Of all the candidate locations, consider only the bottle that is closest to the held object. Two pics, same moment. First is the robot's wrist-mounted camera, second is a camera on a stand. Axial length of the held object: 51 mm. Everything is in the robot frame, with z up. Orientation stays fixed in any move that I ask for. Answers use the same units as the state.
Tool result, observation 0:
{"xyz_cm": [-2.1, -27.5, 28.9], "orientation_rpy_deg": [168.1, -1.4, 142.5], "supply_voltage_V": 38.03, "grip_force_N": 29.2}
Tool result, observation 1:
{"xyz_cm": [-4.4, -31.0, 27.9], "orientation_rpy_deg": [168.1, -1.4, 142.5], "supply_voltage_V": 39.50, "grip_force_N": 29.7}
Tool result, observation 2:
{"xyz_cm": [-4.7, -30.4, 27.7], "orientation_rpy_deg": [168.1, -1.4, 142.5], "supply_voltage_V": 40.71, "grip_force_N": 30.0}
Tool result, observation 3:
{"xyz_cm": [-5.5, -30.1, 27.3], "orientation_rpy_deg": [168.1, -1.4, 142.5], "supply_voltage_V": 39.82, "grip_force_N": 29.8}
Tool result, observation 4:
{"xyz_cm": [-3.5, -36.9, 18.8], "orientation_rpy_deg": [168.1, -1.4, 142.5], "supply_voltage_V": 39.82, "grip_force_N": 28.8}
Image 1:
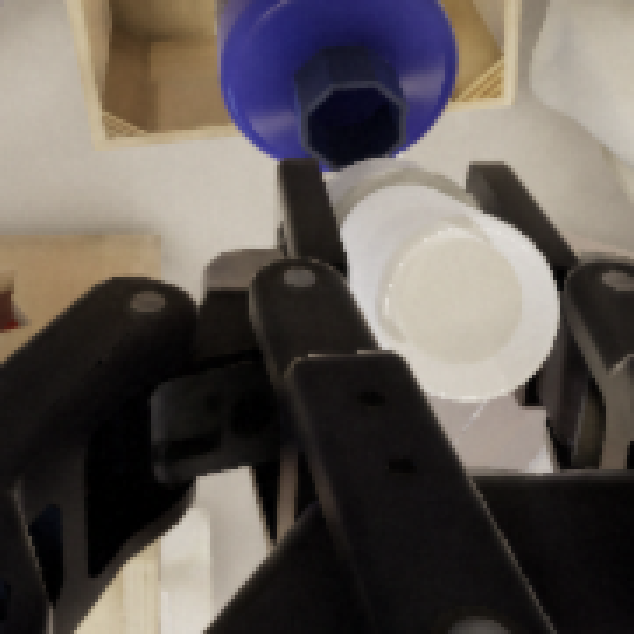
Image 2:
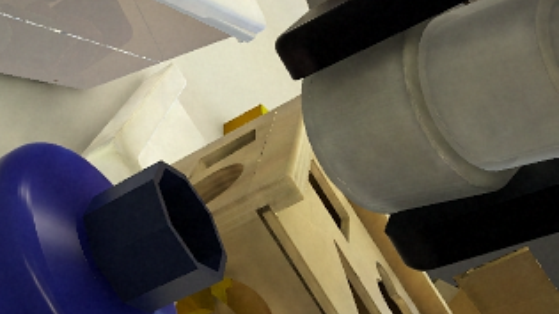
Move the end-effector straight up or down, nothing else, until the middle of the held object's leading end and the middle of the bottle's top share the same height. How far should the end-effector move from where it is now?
[0.0, 0.0, -3.1]

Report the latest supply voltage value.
39.82 V

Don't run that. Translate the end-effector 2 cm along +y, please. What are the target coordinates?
[-3.5, -34.9, 18.8]
